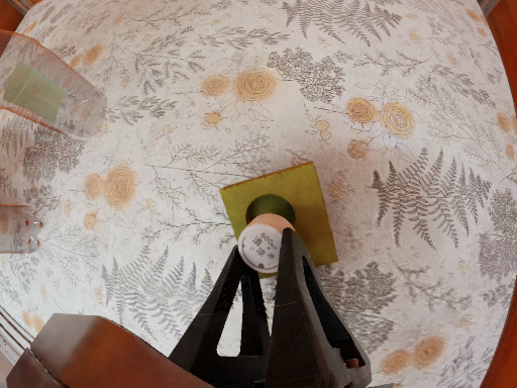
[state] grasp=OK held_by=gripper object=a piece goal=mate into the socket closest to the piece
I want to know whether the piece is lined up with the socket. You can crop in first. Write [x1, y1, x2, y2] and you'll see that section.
[220, 160, 340, 280]
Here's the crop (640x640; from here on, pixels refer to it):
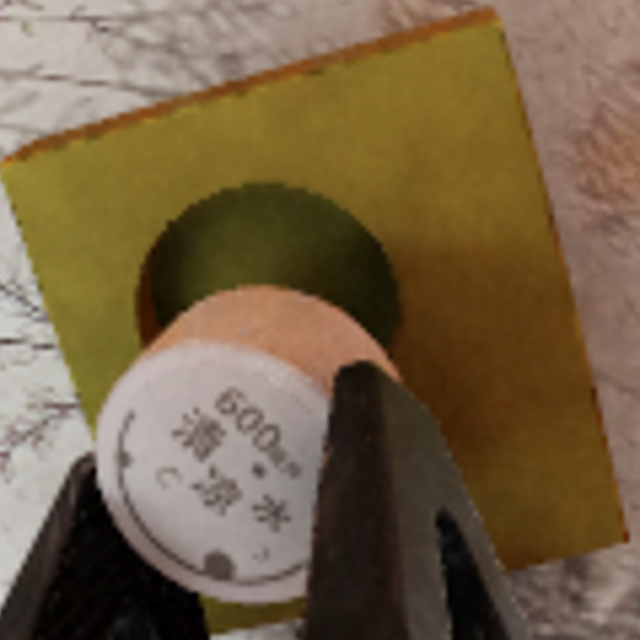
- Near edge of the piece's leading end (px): (308, 294)
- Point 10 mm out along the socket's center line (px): (257, 344)
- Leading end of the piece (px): (275, 418)
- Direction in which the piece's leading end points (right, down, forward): [0.36, -0.24, 0.90]
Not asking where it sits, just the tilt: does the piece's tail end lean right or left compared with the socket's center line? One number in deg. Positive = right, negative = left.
-12
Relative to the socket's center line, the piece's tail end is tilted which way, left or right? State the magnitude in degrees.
Left, 12 degrees
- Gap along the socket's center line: 12.6 mm
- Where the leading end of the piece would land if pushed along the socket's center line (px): (285, 374)
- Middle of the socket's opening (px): (266, 314)
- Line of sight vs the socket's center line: 19 degrees
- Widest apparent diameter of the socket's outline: 266 px
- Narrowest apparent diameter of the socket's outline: 250 px
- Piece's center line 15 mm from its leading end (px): (225, 480)
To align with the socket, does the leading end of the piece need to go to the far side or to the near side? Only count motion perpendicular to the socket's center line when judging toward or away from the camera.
Near side
